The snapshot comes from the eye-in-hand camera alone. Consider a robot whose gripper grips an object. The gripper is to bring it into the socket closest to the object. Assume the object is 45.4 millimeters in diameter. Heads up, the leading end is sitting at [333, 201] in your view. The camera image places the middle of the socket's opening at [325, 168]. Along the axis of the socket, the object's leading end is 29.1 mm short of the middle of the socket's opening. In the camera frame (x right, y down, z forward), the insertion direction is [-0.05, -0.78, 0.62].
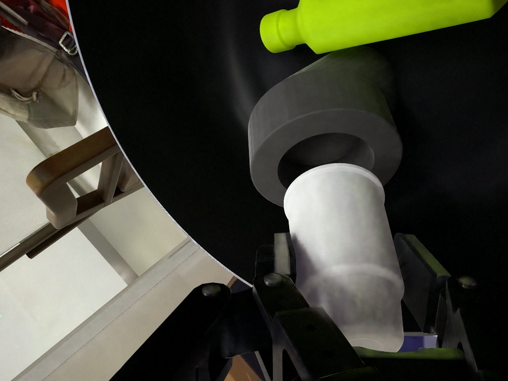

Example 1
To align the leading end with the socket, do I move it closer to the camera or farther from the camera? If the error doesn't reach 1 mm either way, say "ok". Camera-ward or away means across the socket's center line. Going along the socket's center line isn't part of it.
farther

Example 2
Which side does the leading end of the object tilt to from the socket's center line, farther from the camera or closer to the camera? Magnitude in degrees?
9.6 deg farther

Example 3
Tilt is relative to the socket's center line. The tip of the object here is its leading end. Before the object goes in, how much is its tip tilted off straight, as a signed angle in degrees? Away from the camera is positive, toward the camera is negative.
+9.6°

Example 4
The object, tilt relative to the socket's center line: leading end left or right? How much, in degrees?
1.4 deg right

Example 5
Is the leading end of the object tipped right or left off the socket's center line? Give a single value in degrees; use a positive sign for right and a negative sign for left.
1.4

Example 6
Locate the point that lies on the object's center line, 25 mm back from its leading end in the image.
[340, 243]

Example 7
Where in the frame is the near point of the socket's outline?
[318, 134]

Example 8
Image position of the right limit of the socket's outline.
[374, 157]

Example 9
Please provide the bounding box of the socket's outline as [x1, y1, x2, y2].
[277, 132, 374, 197]

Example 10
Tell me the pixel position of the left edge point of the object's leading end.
[285, 210]

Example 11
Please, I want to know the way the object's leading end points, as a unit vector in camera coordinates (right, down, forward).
[0.02, -0.68, 0.74]

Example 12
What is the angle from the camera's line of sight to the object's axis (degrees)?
44.9

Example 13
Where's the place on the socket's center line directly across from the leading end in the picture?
[335, 213]

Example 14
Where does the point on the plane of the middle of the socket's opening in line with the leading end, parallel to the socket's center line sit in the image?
[323, 155]
